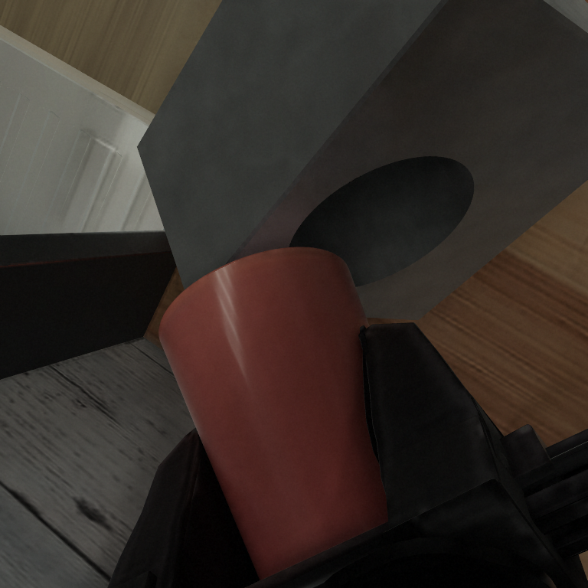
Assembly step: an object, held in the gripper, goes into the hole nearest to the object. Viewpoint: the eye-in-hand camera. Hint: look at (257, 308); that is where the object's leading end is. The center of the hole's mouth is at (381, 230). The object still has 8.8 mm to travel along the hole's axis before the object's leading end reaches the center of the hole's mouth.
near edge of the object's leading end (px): (223, 264)
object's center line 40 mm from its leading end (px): (325, 487)
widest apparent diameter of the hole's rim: 205 px
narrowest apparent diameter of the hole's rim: 102 px
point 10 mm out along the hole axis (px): (400, 265)
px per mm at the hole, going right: 4.4
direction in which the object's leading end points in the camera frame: [-0.34, -0.81, 0.47]
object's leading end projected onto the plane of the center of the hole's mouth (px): (244, 276)
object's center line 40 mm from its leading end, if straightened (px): (326, 486)
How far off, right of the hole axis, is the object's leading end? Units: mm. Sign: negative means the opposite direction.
-32.1
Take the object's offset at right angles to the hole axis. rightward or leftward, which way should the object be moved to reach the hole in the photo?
rightward
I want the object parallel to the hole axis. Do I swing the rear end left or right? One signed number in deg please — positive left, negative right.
0
